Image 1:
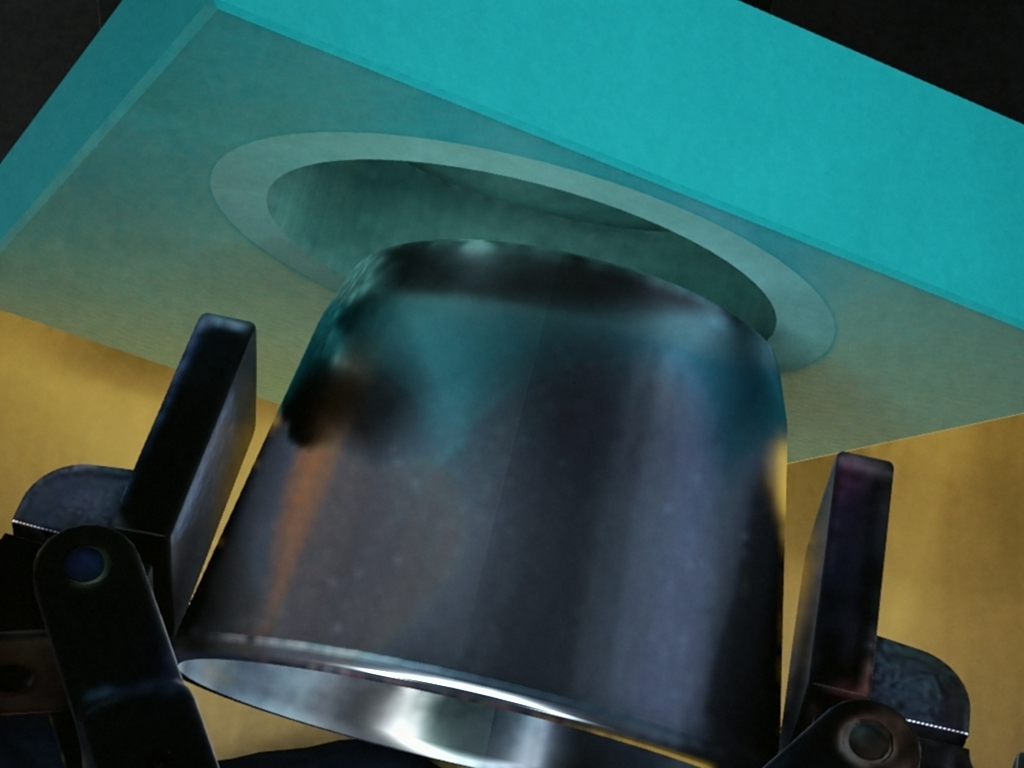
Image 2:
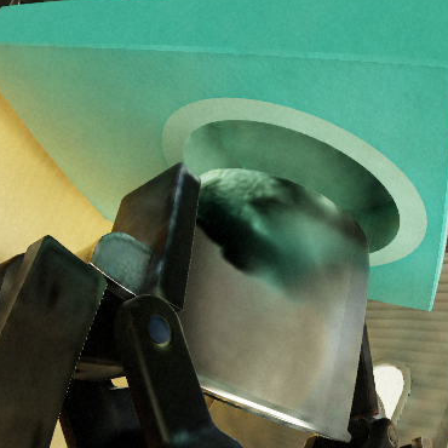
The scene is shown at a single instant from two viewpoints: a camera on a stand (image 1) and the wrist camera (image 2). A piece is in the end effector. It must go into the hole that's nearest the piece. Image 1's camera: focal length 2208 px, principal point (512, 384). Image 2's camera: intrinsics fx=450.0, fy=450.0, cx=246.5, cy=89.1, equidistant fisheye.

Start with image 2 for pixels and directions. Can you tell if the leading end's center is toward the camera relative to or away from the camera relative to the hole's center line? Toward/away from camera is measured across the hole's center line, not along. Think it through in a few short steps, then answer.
Image 2: leading end at (278, 221), hole at (285, 199)
Image 1: leading end at (565, 317), hole at (519, 268)
Let g be the gap along the axis, d the offset away from image 2's camera, and s the offset to the right in image 2
s ≈ 0.6 mm
In image 2 it looks 7.1 mm out along the axis: 0.89 g + 0.46 d = 7.1
In image 1 it looks 7.5 mm across the axis (right is positive): 0.72 d + 0.69 s = 7.5
Solving: g = 2.9 mm, d = 9.8 mm
Answer: Away

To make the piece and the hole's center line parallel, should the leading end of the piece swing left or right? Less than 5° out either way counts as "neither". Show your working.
Leading end at (278, 221)
50 mm back along its center line: (211, 373)
If it were straight, that would be at (206, 371)
The difference has a component of 4.9 px right
At about 3.77 px/mm, that's 4.9 / 3.77 = 1.3 mm
Its tail end leans asin(1.3 / 50) = 1° that way, so its leading end points left
Answer: neither
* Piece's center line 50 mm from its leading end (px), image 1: (479, 690)
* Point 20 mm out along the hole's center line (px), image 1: (480, 415)
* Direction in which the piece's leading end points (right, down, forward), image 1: [0.22, -0.94, 0.26]
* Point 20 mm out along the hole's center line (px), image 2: (258, 258)
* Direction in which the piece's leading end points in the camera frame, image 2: [0.38, -0.69, 0.61]
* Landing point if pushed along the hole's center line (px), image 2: (282, 213)
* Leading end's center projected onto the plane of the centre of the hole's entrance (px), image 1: (571, 296)
